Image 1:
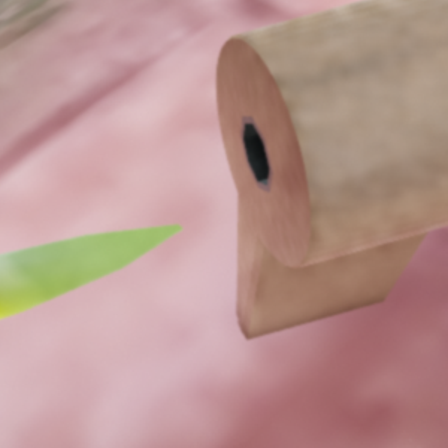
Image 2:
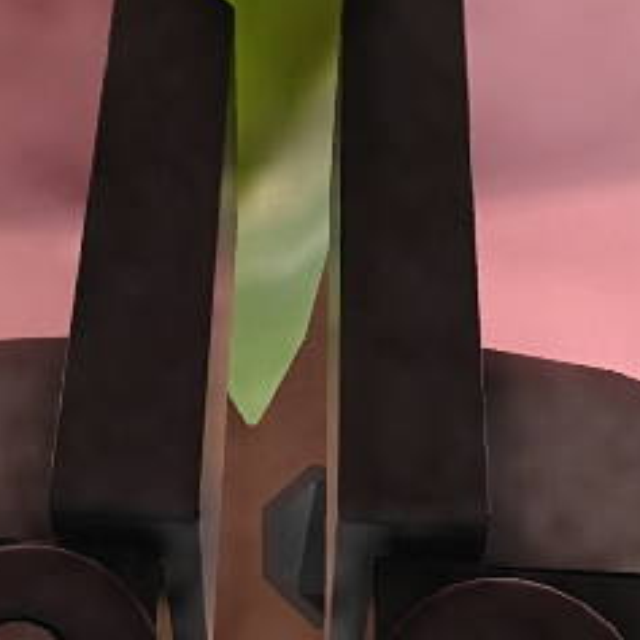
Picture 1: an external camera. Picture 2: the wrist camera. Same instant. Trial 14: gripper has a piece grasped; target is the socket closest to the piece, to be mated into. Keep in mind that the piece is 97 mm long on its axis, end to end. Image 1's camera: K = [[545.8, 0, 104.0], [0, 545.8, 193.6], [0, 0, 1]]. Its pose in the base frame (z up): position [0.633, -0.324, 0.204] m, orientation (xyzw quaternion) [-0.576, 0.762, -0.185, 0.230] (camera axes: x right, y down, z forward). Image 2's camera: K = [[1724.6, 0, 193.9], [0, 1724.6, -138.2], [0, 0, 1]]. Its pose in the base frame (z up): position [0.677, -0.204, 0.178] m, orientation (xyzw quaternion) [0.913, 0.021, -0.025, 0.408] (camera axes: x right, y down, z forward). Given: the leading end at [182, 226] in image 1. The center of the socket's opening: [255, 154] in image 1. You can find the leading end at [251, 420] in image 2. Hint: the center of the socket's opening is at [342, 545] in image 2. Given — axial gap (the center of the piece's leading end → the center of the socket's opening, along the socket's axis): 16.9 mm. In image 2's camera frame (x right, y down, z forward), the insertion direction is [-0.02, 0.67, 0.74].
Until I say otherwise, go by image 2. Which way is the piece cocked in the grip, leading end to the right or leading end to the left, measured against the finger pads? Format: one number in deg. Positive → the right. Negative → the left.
-1

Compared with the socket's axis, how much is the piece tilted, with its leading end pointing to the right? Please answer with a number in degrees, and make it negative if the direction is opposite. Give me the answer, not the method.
1

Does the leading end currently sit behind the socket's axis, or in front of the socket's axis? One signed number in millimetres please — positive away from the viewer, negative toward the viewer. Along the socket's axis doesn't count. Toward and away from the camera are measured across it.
2.0

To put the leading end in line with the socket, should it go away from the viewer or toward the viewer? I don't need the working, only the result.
toward

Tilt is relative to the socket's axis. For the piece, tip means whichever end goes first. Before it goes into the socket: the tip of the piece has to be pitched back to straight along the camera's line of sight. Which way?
Away from the lens

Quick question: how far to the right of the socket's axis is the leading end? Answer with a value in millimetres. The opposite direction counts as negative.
-9.1

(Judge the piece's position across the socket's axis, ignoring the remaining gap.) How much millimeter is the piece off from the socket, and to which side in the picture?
9.1 mm to the left

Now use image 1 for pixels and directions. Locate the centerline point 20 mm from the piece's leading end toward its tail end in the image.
[75, 260]

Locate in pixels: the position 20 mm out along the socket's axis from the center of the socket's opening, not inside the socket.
[150, 183]

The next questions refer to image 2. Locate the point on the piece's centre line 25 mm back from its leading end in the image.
[259, 259]

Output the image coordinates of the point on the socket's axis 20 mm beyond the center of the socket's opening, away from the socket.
[363, 450]

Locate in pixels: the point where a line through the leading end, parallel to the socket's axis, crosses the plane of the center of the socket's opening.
[243, 502]

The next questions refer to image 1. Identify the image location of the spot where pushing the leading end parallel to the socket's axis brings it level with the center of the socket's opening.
[273, 201]
